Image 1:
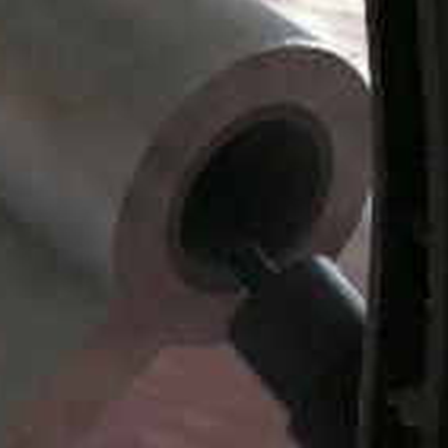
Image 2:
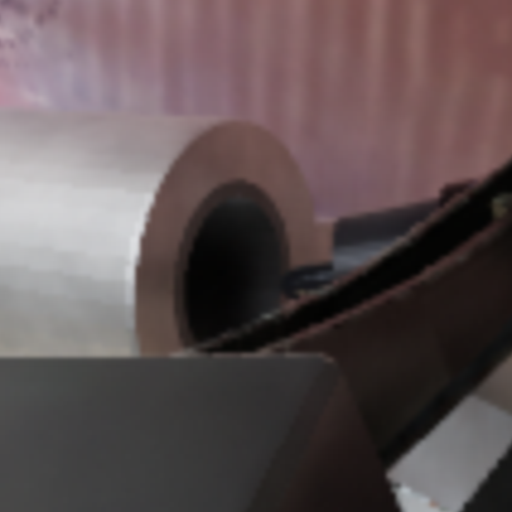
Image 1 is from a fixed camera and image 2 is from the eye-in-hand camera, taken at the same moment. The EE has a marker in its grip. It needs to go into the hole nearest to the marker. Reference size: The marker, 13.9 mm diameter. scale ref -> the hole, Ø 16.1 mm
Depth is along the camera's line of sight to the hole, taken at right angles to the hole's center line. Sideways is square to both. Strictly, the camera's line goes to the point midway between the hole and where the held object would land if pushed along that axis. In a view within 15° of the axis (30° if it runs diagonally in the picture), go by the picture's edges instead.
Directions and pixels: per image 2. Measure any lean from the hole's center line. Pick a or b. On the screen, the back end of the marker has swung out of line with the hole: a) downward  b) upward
b

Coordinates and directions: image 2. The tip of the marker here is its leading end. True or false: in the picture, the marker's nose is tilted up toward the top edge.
False

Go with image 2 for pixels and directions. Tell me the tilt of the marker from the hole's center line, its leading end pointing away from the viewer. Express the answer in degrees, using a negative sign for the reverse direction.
-9

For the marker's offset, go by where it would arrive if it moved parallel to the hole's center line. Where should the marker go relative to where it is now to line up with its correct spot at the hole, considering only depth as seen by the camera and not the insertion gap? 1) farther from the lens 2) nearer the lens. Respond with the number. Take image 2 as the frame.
2

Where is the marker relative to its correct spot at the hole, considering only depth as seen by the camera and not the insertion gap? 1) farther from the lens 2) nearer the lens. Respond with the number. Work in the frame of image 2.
1
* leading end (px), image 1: (231, 245)
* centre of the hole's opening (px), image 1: (252, 200)
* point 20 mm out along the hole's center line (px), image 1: (398, 306)
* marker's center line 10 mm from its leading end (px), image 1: (296, 323)
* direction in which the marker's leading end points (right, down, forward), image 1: [-0.60, -0.68, 0.43]
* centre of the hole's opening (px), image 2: (235, 282)
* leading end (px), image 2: (281, 287)
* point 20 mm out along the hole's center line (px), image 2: (428, 301)
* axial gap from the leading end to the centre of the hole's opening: 2 mm
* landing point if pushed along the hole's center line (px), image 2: (262, 285)
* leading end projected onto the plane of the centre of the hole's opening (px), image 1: (216, 234)

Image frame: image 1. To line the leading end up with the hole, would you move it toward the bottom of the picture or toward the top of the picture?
up

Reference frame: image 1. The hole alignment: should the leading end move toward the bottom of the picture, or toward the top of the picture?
up

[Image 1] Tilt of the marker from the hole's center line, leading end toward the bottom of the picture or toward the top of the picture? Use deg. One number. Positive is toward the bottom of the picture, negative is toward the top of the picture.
-12
